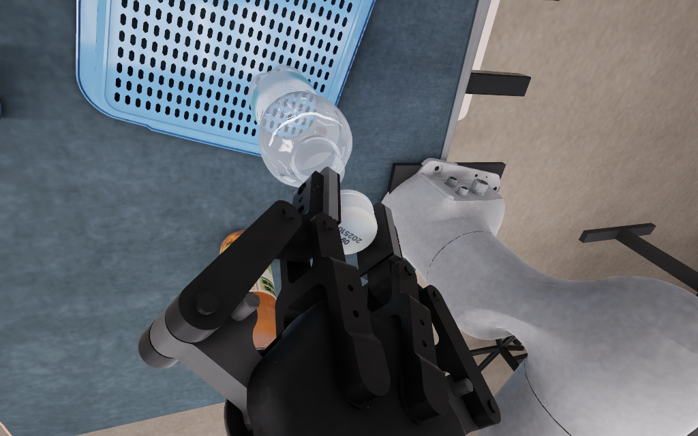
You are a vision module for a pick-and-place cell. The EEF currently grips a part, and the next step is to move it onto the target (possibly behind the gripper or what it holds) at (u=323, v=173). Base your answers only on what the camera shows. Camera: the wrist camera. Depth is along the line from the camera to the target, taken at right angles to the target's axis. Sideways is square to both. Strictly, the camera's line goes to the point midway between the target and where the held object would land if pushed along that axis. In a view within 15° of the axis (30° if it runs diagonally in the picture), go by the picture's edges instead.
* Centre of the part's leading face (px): [343, 214]
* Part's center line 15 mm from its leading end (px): [348, 233]
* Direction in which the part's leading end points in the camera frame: [-0.15, -0.58, 0.80]
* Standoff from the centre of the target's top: 28 mm
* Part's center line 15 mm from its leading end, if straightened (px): [353, 231]
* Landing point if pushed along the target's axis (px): [329, 188]
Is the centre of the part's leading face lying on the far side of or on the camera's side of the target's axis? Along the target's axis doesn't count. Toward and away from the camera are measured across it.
Far side
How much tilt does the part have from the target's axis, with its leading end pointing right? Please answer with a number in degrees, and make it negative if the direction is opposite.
9
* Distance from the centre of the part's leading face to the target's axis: 11 mm
